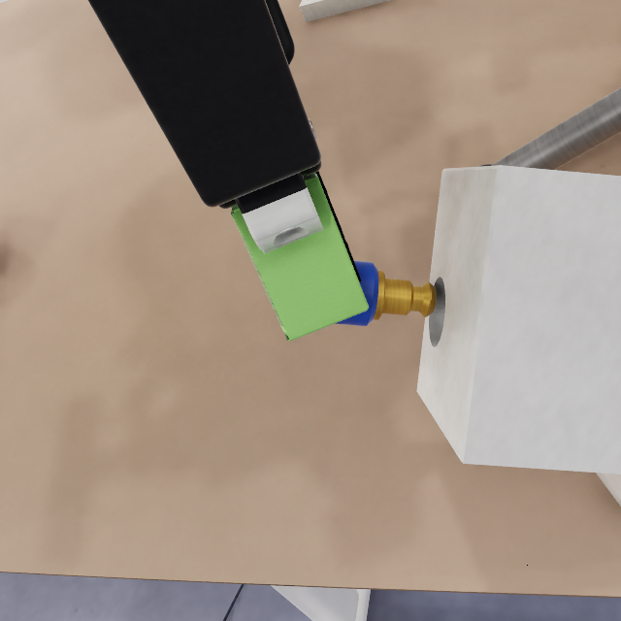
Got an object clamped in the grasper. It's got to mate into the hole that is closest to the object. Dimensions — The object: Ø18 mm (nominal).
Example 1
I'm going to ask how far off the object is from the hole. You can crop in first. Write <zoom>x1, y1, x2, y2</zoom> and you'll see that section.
<zoom>340, 210, 510, 380</zoom>
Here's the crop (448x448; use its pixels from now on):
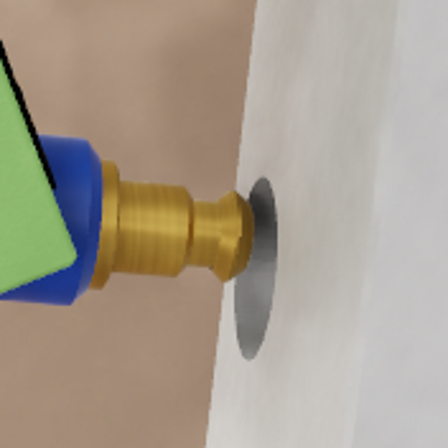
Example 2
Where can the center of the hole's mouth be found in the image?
[254, 268]
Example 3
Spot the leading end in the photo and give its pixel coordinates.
[246, 237]
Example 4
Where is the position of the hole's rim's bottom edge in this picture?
[247, 360]
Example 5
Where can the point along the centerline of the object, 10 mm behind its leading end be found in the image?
[154, 229]
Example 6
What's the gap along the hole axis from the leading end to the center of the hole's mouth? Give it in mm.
1 mm
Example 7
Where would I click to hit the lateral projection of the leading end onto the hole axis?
[241, 267]
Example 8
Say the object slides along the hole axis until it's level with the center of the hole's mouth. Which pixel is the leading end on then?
[259, 239]
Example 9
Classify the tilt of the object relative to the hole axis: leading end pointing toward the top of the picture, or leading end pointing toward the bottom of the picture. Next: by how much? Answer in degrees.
1 degree down
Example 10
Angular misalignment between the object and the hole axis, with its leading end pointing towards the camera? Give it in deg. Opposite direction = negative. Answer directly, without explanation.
-1
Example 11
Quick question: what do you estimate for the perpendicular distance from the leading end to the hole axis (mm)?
3
